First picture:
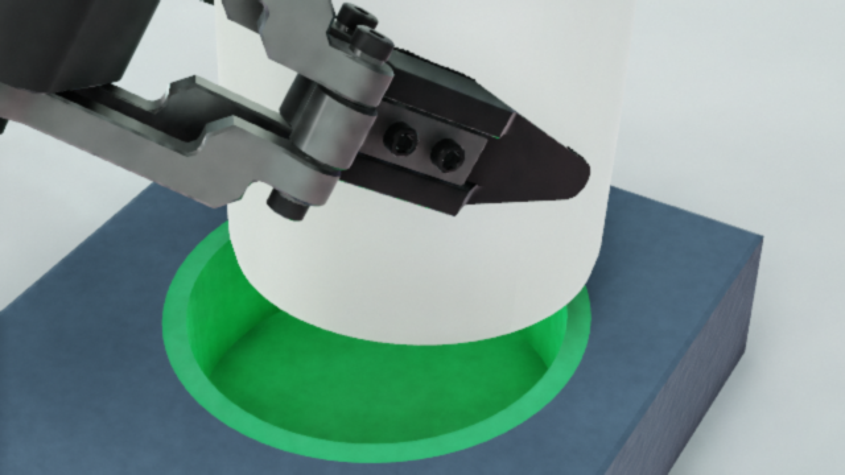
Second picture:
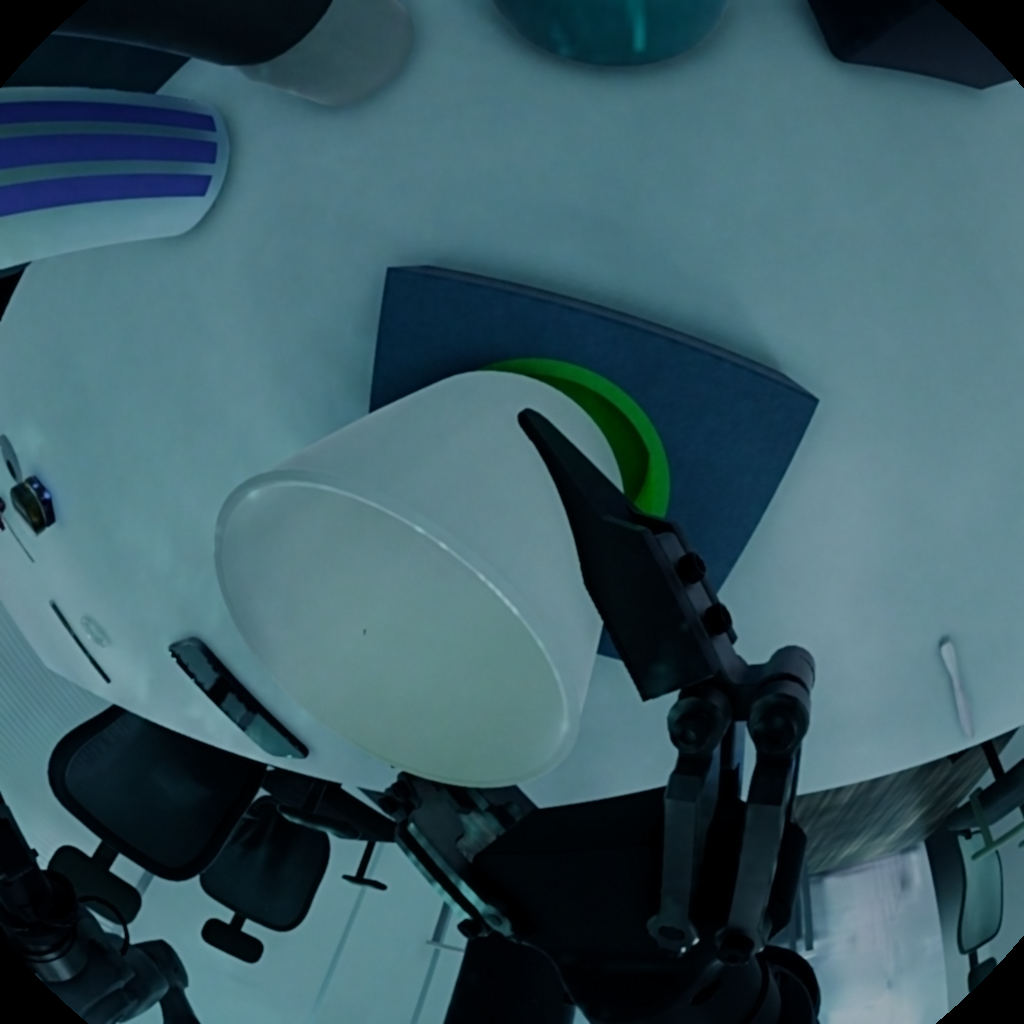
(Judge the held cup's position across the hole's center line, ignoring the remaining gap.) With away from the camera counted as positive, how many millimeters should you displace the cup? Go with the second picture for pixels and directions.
2.4 mm

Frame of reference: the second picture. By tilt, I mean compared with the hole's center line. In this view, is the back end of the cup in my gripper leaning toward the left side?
Yes

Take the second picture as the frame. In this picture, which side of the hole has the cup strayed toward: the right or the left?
It has strayed toward the left.
